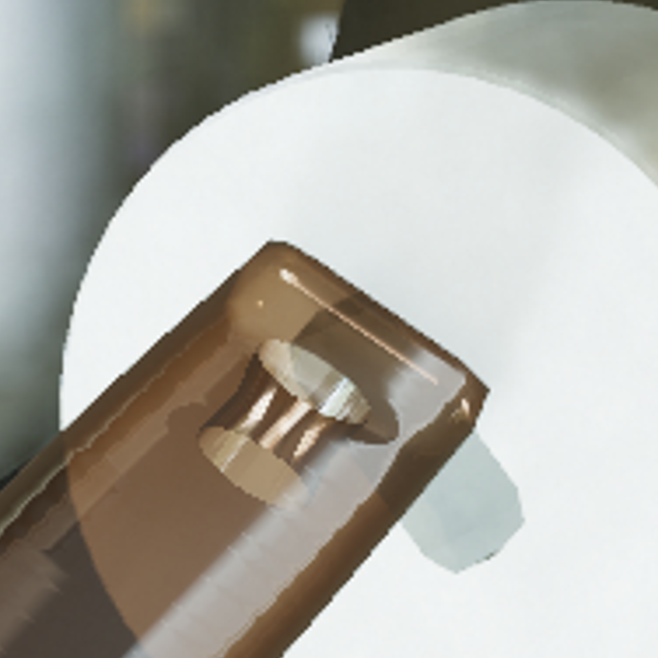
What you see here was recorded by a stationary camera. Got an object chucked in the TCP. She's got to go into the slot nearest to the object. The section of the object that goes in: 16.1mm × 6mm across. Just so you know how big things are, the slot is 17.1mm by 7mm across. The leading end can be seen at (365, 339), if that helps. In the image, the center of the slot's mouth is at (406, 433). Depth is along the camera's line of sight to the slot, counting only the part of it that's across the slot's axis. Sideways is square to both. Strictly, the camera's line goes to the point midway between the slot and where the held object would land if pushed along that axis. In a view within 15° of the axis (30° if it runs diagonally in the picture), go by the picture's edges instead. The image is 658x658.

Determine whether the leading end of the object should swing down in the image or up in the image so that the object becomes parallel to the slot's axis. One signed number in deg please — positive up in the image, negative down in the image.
-6.8
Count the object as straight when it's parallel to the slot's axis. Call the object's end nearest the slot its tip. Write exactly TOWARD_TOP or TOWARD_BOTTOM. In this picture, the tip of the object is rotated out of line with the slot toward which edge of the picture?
TOWARD_TOP
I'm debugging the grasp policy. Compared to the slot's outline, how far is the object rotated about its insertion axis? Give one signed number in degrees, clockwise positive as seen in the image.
-17.2°
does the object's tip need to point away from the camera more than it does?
no
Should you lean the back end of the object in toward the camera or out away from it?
away
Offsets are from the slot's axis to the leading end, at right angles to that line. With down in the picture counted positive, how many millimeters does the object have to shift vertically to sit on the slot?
5.8 mm
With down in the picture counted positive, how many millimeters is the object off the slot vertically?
-5.8 mm
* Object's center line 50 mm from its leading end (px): (136, 577)
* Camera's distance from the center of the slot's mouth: 39.5 cm
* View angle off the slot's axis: 20.8 deg
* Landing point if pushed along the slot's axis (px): (379, 332)
